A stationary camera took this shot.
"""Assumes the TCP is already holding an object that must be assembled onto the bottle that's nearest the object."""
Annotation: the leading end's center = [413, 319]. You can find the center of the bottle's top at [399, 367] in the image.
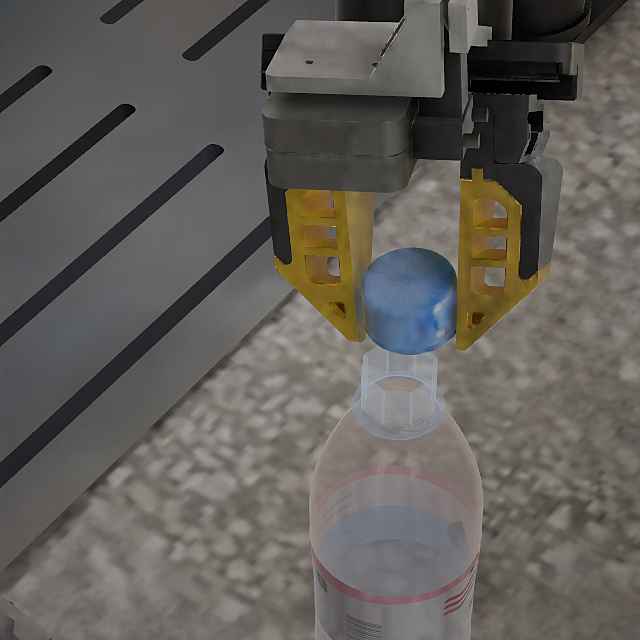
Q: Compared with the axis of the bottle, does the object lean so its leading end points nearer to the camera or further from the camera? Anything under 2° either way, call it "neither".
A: further
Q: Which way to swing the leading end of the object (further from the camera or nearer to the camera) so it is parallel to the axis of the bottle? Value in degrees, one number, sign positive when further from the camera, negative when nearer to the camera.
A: -3
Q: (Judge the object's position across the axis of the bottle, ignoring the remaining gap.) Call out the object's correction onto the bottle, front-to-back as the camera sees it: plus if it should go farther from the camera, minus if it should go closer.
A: +1 mm
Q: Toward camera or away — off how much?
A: 1 mm toward the camera.
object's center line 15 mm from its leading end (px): [409, 287]
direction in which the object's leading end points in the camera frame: [0.11, 0.68, 0.73]
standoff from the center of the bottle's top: 24 mm
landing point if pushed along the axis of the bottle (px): [411, 370]
